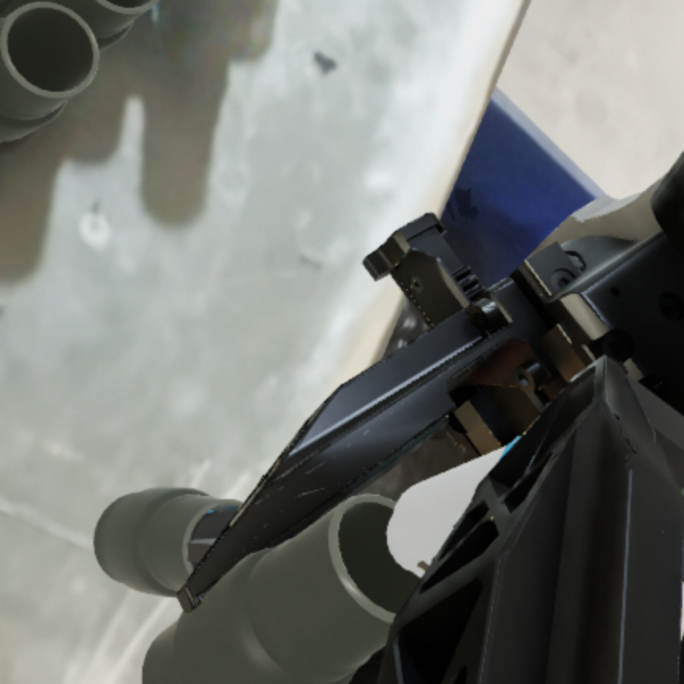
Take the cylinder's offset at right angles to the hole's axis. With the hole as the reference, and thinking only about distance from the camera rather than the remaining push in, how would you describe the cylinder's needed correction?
Closer to the camera
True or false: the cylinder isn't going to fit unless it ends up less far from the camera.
True
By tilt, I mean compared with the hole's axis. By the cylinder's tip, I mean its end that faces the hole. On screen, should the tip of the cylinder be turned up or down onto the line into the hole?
down
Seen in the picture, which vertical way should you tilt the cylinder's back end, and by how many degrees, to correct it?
Up, 9°
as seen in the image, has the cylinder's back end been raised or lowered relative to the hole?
it's been lowered.
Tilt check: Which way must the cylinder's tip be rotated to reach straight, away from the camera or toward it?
The tip must be rotated 16° toward the camera.
